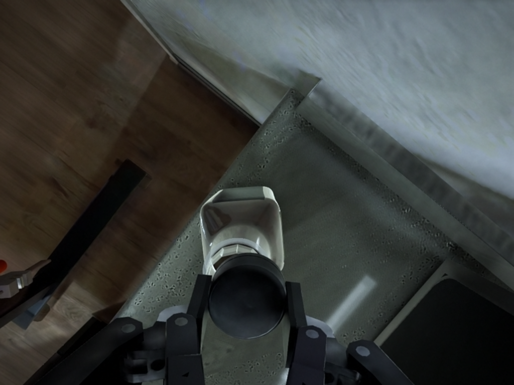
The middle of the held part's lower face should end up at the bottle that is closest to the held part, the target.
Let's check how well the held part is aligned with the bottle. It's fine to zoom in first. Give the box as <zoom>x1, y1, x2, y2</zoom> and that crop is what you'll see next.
<zoom>180, 210, 330, 360</zoom>
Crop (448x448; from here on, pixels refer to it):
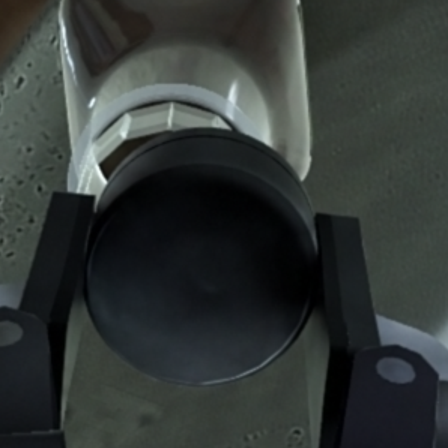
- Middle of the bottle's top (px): (166, 215)
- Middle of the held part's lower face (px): (203, 232)
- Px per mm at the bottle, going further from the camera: 5.5
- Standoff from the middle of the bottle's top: 3 mm
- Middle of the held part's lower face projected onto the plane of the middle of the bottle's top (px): (204, 225)
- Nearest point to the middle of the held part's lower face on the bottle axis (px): (165, 222)
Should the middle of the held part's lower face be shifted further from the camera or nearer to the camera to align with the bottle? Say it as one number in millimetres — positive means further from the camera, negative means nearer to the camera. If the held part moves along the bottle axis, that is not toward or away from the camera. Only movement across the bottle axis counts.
-1
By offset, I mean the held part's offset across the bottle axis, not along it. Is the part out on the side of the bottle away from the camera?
Yes
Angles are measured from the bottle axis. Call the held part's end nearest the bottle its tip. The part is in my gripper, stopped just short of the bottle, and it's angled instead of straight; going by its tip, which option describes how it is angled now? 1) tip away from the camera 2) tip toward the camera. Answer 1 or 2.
2
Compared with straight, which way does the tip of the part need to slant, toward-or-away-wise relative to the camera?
Away from the camera
